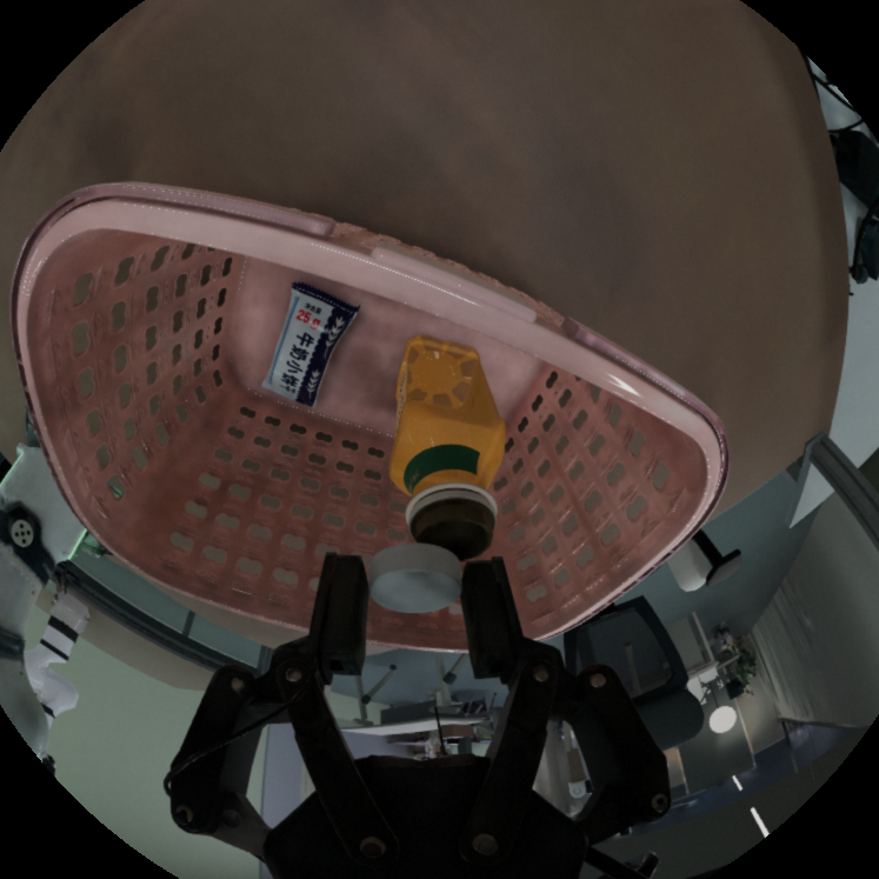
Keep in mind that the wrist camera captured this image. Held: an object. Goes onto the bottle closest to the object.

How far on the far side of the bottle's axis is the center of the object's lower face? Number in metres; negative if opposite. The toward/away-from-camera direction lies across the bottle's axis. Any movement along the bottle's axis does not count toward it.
0.006
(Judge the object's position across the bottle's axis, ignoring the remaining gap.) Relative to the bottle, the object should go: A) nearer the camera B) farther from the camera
A
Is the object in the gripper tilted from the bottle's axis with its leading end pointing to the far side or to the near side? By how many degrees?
1 deg to the far side
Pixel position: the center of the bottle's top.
(454,542)
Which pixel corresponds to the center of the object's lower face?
(414,568)
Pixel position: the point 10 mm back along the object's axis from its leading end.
(415,589)
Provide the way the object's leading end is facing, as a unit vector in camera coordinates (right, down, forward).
[-0.07, -0.58, 0.81]
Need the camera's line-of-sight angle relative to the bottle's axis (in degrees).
55
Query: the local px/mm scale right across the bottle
2.3
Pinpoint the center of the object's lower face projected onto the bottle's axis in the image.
(456,559)
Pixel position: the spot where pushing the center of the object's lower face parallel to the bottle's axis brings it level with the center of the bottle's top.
(414,552)
